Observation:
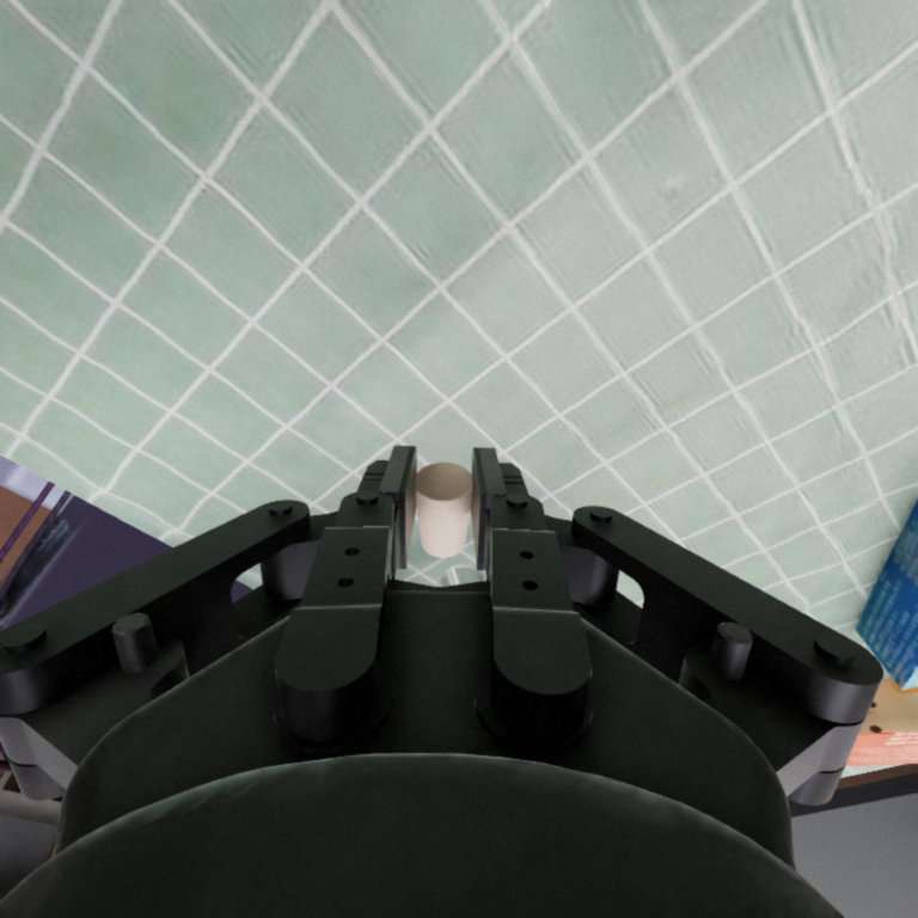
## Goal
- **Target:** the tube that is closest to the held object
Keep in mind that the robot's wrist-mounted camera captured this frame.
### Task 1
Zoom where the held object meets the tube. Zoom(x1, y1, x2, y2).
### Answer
zoom(320, 390, 540, 610)
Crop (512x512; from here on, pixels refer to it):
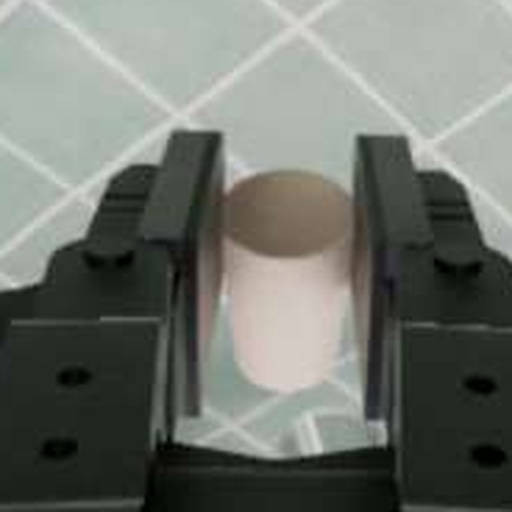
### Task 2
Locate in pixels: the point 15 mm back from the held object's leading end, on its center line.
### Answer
(286, 280)
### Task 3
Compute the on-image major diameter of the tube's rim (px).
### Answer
107
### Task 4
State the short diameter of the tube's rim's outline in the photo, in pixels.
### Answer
88
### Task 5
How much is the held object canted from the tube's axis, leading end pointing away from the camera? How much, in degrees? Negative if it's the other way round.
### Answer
-1
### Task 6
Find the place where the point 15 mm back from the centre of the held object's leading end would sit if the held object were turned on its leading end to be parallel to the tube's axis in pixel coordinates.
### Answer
(266, 286)
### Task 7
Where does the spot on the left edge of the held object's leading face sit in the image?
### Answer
(234, 361)
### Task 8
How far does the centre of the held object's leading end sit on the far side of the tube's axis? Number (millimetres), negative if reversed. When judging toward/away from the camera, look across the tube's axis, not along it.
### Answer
0.7
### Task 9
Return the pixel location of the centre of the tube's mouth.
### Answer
(328, 454)
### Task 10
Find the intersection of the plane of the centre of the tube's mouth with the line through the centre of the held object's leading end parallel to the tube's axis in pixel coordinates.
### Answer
(315, 454)
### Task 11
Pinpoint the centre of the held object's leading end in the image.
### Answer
(286, 353)
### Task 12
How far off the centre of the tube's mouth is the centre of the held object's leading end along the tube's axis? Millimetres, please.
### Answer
25.9 mm
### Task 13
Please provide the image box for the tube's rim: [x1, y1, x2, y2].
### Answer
[277, 410, 381, 500]
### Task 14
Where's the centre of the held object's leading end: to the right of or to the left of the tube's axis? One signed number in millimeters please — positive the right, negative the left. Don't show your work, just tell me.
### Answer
-2.1
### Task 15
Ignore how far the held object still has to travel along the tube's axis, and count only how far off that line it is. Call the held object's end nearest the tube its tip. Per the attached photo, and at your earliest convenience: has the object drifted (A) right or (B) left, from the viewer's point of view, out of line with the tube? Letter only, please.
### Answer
B
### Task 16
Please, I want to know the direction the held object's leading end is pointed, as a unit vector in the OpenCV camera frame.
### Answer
[-0.03, 0.79, 0.61]
